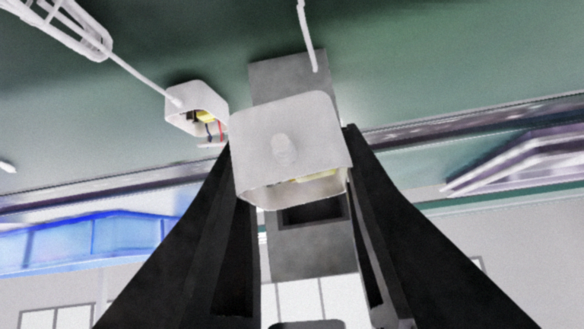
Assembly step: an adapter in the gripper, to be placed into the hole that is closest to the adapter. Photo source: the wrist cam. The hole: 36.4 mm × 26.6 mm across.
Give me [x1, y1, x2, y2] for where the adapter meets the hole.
[210, 110, 390, 290]
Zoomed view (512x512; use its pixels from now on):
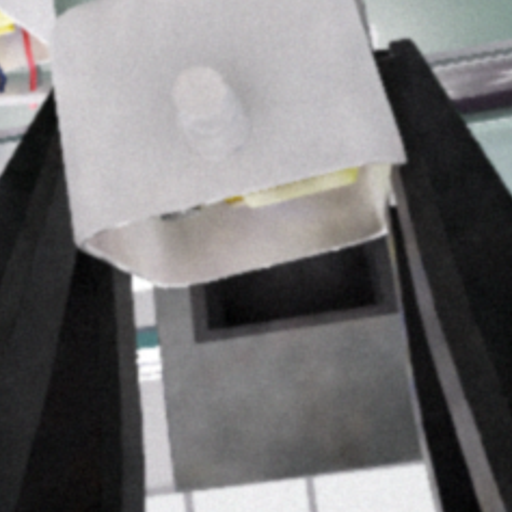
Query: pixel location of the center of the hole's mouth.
(285, 253)
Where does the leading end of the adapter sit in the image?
(258, 188)
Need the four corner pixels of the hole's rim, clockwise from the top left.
(192, 205), (360, 177), (384, 303), (208, 330)
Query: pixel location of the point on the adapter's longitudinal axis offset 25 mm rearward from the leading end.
(237, 143)
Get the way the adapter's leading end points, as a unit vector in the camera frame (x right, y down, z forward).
[0.14, 0.26, 0.96]
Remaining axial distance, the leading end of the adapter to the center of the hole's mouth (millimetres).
Hard to tell from nearly end-on: about 33 to 51 mm. A look from the side would settle it.
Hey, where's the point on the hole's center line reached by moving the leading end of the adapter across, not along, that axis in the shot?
(264, 202)
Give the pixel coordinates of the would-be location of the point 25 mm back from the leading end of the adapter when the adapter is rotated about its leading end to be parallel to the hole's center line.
(238, 140)
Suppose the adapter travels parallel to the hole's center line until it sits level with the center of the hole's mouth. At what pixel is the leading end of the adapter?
(281, 242)
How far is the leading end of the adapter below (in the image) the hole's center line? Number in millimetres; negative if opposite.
-2
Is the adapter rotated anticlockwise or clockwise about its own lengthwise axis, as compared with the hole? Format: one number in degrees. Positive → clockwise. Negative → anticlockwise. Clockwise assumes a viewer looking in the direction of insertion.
-5
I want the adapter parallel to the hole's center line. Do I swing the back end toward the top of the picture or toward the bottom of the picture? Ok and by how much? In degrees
1° up
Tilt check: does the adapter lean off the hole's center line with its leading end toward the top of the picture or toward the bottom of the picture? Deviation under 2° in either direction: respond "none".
none
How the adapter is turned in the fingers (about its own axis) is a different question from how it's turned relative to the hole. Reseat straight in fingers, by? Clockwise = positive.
+8°
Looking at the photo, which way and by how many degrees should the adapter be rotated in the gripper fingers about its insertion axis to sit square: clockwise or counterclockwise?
clockwise, 8°
